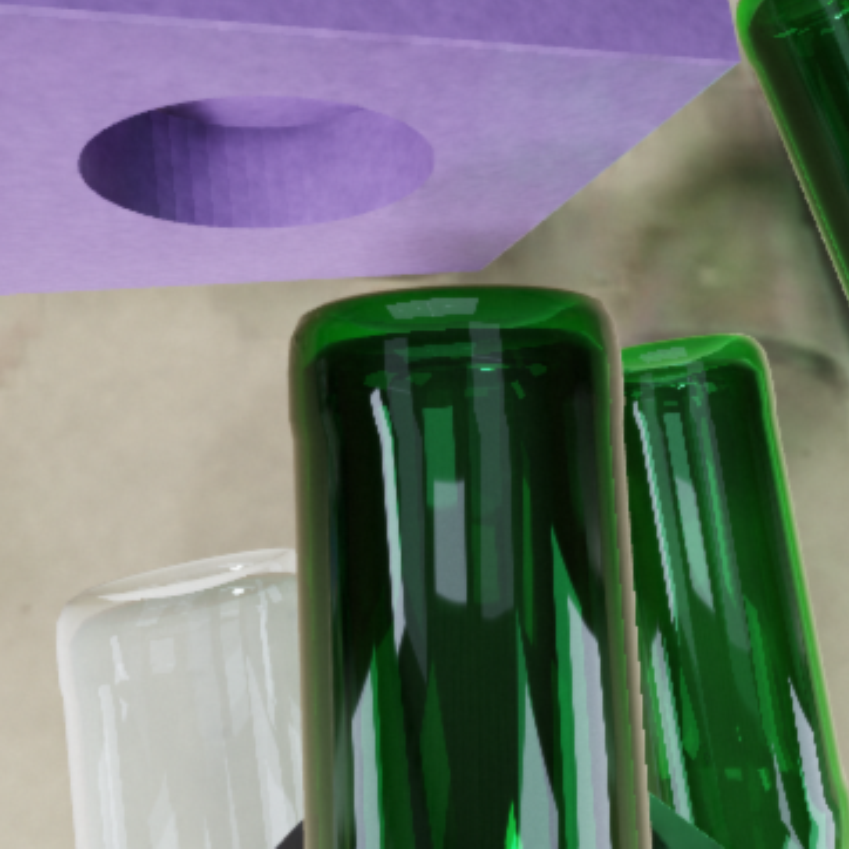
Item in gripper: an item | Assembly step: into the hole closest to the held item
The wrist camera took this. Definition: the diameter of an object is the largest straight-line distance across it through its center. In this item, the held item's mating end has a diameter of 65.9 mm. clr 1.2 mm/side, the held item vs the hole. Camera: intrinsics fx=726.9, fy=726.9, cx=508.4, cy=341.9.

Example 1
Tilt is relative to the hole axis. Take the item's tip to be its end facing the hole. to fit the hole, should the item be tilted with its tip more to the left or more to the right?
left

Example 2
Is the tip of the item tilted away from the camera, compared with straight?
No

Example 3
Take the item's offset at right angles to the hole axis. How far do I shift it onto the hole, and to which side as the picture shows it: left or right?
33.8 mm to the left

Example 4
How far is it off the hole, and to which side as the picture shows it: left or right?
33.8 mm to the right

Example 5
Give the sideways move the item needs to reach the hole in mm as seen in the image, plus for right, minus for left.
-33.8 mm
